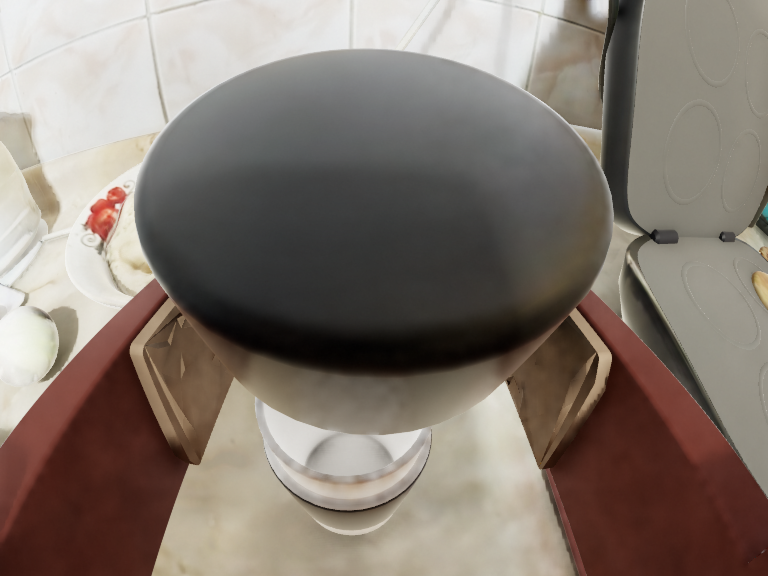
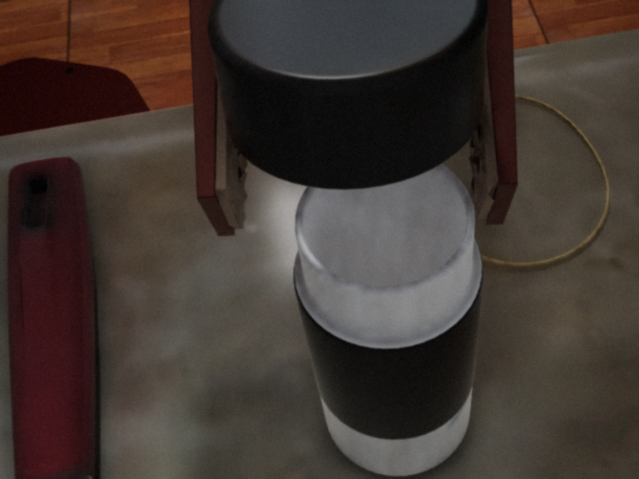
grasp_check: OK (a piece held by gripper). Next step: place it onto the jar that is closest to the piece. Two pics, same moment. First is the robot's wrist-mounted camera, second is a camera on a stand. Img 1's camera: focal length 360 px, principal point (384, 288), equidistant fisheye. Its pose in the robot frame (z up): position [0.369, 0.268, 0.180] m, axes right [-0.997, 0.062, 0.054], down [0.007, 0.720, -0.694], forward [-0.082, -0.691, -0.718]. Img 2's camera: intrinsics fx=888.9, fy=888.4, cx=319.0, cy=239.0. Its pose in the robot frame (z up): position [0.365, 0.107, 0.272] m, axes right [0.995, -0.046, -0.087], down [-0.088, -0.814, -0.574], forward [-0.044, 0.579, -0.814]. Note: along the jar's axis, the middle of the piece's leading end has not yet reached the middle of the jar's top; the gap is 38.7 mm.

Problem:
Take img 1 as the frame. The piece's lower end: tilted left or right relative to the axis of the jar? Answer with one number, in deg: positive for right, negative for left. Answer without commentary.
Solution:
0.3
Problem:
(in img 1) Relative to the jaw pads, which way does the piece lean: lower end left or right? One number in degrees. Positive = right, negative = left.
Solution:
-0.8
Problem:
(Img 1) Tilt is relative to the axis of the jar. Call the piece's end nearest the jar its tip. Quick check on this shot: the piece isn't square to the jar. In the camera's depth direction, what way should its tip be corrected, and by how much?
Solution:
Toward the camera, 10.1°
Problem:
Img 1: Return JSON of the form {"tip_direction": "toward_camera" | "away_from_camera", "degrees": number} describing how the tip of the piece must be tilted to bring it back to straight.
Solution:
{"tip_direction": "toward_camera", "degrees": 10.1}
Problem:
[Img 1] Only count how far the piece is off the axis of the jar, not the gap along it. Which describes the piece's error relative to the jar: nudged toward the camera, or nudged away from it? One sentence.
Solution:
It's nudged away from the camera.
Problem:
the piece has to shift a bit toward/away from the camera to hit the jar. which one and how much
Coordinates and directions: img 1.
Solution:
toward, 1 mm
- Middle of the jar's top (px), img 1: (344, 393)
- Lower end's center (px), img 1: (371, 258)
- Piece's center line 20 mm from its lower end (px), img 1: (377, 139)
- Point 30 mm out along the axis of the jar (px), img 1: (338, 305)
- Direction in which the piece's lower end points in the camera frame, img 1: [-0.06, 0.56, 0.83]
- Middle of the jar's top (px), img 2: (384, 215)
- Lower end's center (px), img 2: (353, 105)
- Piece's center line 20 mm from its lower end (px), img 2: (346, 14)
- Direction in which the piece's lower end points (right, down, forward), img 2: [0.09, 0.71, 0.70]
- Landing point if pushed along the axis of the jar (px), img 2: (362, 222)
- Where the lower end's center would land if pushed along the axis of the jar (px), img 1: (366, 387)
